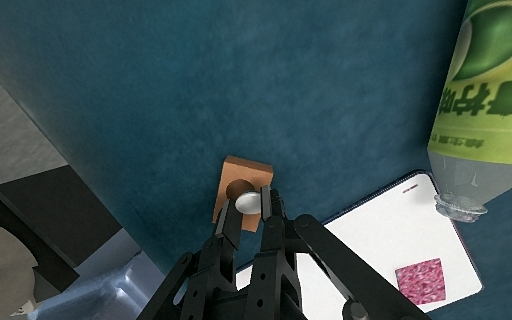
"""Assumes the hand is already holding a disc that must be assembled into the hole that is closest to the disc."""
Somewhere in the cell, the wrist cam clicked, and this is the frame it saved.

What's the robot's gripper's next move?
Swing the disc's tail end 9 degrees to the left and 22 degrees toward the viewer, pivoting on its leading end. Move the disc 10.6 mm to the left and 5.8 mm away from the viewer. Then slide it straight in.
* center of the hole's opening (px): x=240, y=192
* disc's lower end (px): x=251, y=196
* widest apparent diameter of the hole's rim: 30 px
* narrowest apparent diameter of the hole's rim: 26 px
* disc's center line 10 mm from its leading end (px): x=251, y=206
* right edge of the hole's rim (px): x=255, y=195
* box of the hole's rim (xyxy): [225, 179, 255, 205]
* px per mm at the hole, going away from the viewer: 0.9
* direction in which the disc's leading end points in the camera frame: [-0.08, -0.64, 0.76]
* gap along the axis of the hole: 15.0 mm
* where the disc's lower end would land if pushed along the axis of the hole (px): x=251, y=189
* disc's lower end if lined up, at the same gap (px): x=238, y=200
